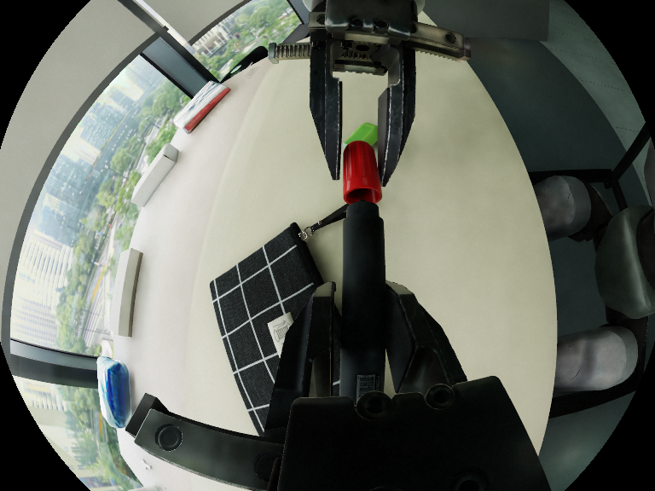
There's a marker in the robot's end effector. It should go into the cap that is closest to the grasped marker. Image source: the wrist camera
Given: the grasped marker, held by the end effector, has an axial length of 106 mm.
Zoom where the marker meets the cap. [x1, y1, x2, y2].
[300, 170, 460, 330]
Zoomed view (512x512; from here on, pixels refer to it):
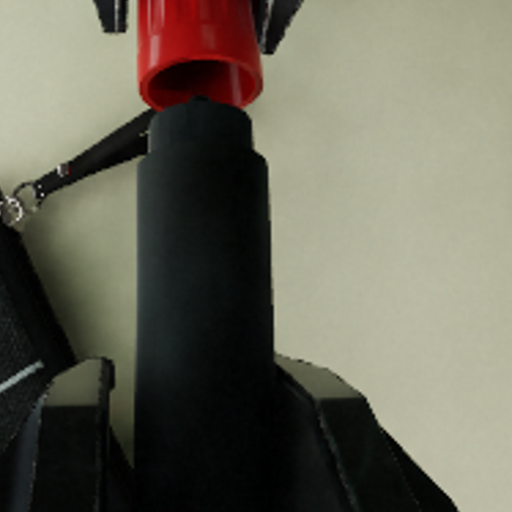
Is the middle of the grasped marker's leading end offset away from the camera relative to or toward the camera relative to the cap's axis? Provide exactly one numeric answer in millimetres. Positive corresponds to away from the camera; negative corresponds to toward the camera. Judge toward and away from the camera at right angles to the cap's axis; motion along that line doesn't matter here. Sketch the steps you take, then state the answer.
Leading end at (199, 96), cap at (201, 88)
Gap along the axis ≈ 2.4 mm
Pushed straight in, it lands at (198, 83)
Its miss has a component of 5.6 px toward the camera
Scale that way ≈ 3.34 px/mm
Offset = 5.6 / 3.34 = 1.7 mm
=> -1.7
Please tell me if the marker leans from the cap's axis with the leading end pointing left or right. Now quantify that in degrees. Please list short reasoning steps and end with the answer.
Leading end at (199, 96)
50 mm back along its center line: (204, 436)
If it were straight, that would be at (216, 436)
The difference has a component of 11.7 px left
At about 7.7 px/mm, that's 11.7 / 7.7 = 1.5 mm
Its tail end leans asin(1.5 / 50) = 2° that way, so its leading end points right
=> 2 deg right
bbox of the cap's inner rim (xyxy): [147, 59, 254, 114]
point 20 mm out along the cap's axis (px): (209, 208)
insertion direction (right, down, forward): [0.00, -0.94, 0.33]
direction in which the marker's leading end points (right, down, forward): [0.03, -0.95, 0.32]
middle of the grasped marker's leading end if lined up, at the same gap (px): (202, 101)
